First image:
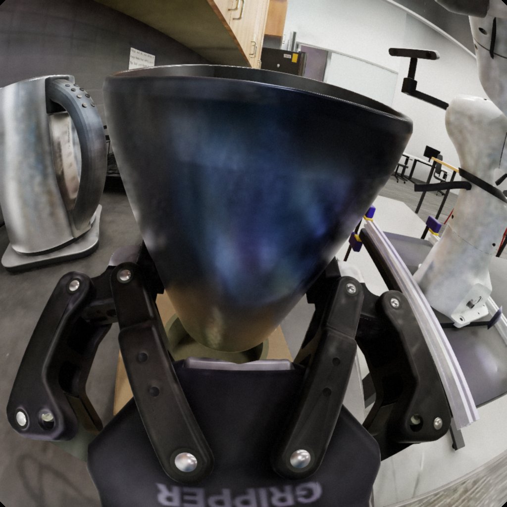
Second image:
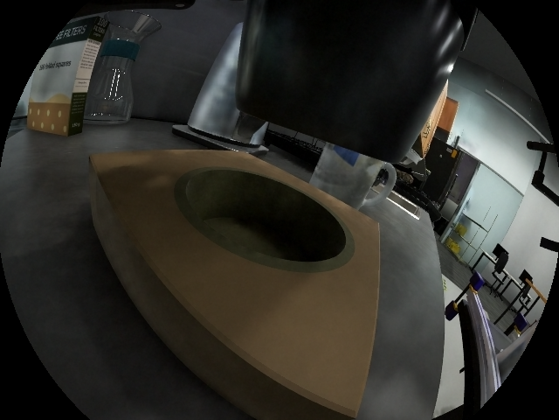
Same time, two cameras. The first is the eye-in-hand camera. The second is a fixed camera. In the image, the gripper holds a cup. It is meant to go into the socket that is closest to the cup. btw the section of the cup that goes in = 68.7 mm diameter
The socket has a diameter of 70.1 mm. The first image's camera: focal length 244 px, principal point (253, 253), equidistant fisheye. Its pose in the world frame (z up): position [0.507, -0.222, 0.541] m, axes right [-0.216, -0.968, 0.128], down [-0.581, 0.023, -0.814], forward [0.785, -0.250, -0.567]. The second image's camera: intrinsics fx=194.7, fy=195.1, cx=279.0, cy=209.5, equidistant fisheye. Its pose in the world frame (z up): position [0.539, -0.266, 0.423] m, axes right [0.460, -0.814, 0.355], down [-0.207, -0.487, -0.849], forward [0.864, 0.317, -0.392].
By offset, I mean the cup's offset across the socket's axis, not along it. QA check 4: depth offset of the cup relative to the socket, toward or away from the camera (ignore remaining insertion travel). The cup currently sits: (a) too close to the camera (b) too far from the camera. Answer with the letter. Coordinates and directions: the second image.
a
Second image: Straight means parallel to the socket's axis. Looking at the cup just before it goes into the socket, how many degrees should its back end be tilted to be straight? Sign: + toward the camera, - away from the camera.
-9°
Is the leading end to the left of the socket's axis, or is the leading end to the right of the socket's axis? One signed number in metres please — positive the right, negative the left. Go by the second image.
0.0064
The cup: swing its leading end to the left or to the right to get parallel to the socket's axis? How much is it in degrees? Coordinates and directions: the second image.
Left, 5°
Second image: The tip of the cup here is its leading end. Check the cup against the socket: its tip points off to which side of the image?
Right
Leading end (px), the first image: (228, 308)
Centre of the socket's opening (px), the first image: (214, 339)
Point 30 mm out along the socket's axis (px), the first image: (215, 312)
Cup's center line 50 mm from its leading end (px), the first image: (235, 251)
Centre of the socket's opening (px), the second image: (270, 202)
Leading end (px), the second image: (319, 127)
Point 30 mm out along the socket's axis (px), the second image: (297, 134)
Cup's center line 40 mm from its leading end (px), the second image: (351, 28)
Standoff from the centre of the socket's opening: 0.0355 m
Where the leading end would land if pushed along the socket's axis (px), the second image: (283, 213)
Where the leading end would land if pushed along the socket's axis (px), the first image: (225, 340)
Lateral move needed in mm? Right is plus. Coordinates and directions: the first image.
-8.0 mm
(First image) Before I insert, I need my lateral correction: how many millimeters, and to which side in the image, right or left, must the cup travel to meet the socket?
8.0 mm, left
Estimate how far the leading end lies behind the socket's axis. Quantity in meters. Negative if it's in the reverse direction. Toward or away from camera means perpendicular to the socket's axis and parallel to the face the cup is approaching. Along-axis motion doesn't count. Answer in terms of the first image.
-0.0009
